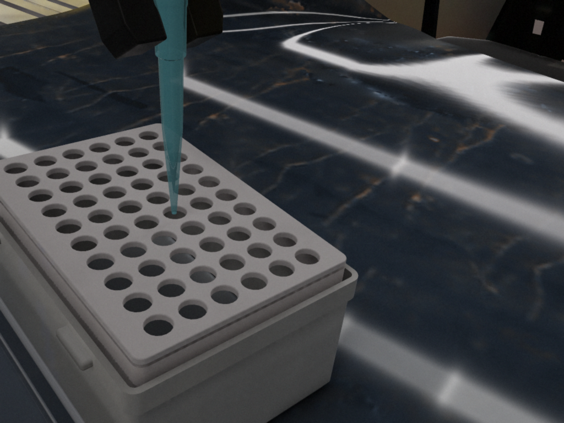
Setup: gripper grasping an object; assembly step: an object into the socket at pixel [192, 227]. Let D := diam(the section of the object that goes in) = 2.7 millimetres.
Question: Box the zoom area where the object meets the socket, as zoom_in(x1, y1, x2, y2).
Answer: zoom_in(80, 130, 210, 260)
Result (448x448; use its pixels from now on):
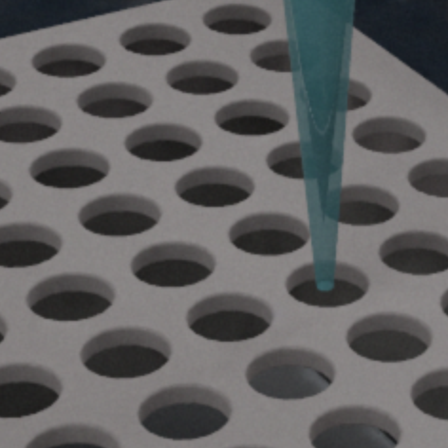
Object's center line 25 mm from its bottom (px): [320, 52]
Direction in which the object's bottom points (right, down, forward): [-0.09, 0.81, 0.58]
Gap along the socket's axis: 2.5 mm
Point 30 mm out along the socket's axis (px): [398, 48]
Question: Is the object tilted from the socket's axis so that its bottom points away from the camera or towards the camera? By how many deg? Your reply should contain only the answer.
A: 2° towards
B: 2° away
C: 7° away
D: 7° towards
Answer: B
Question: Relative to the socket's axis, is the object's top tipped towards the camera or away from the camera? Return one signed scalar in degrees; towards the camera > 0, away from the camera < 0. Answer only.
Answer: 2
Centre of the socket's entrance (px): [389, 336]
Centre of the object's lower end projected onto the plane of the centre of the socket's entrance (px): [324, 308]
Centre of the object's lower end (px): [325, 286]
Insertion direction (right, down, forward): [-0.11, 0.83, 0.54]
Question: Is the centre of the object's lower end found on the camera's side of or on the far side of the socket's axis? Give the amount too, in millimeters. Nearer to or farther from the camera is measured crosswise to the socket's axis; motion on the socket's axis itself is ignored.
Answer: Far side, 4.5 mm
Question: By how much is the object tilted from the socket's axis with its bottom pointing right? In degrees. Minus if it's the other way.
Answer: 1
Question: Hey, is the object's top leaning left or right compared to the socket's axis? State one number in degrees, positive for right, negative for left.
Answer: -1
